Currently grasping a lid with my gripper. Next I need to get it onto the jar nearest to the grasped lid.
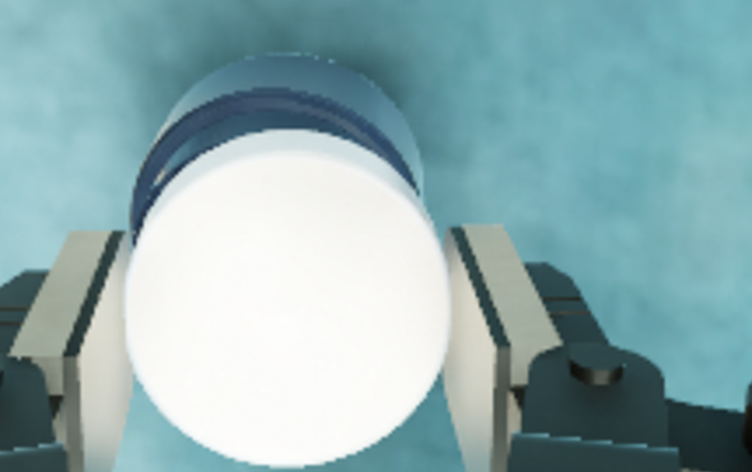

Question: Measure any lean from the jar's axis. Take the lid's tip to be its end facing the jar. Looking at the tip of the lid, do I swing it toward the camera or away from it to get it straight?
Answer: Toward
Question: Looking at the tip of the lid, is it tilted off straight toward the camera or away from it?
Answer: Away
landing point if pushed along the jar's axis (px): [291, 268]
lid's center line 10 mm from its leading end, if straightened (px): [281, 317]
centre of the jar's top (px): [267, 265]
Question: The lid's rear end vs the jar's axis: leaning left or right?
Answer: right
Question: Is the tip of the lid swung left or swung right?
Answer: It's swung left.
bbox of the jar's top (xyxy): [132, 138, 402, 385]
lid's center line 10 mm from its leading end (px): [288, 307]
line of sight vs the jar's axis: 27°
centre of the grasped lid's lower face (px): [288, 280]
